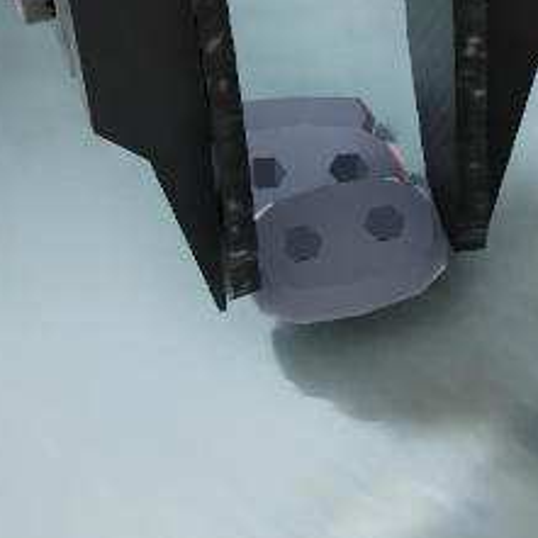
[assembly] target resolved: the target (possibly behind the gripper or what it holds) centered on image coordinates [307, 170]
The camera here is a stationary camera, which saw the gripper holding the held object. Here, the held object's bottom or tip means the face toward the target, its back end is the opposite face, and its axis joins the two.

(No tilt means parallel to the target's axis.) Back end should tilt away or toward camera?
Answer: away
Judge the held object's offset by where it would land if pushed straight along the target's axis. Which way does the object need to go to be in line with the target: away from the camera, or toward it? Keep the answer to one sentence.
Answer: It needs to go away from the camera.
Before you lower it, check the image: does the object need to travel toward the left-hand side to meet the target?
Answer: Yes
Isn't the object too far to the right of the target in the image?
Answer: Yes
